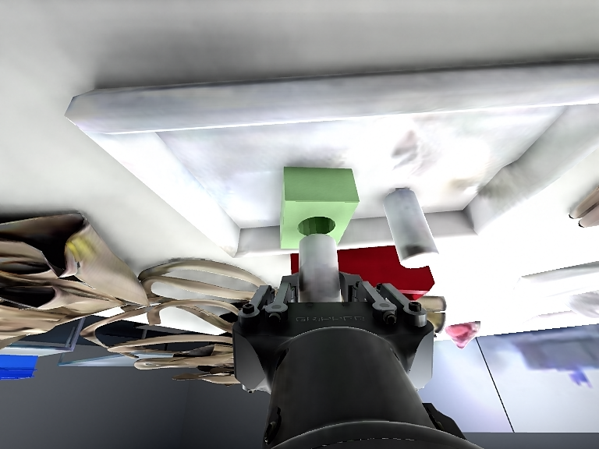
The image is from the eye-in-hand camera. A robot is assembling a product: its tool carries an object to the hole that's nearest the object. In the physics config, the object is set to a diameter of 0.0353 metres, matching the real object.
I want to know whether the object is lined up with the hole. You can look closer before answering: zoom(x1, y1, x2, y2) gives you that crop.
zoom(260, 200, 380, 320)
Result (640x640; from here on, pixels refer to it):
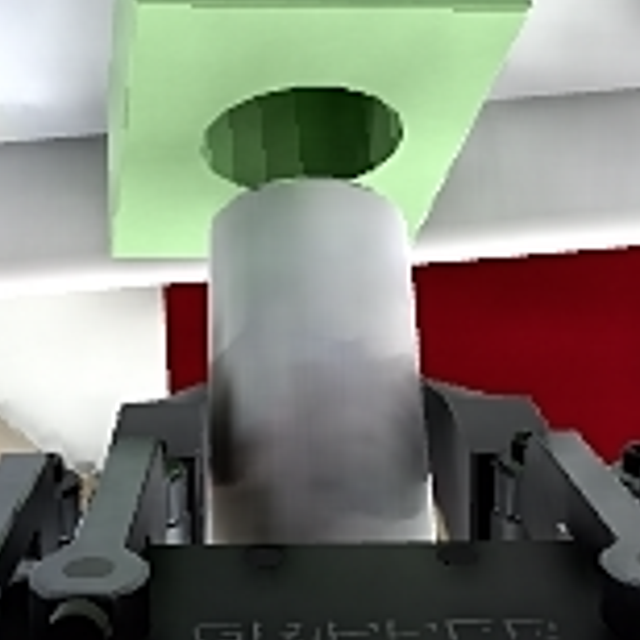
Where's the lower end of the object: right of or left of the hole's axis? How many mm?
Left, 0.8 mm
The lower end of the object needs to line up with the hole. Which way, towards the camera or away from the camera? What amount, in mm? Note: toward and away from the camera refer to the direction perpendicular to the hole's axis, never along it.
Towards, 1.8 mm
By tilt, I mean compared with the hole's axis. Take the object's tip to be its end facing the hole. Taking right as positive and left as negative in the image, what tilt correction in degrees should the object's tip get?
-3°
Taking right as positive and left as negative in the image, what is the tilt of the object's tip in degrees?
3°
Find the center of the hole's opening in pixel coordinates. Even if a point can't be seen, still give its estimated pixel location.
x=301, y=142
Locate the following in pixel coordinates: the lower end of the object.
x=306, y=219
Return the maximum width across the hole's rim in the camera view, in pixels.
205 px
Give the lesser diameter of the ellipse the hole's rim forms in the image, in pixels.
105 px
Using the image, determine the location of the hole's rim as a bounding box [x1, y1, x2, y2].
[200, 86, 404, 191]
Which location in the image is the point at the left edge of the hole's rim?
x=200, y=153
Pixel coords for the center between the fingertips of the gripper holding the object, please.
x=312, y=391
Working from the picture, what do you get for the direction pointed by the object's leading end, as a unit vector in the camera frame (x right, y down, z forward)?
[-0.01, -0.85, 0.53]
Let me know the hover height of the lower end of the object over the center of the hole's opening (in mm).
15.3 mm
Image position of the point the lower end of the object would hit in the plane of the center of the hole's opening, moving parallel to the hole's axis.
x=298, y=147
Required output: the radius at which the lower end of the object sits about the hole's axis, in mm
2.0 mm
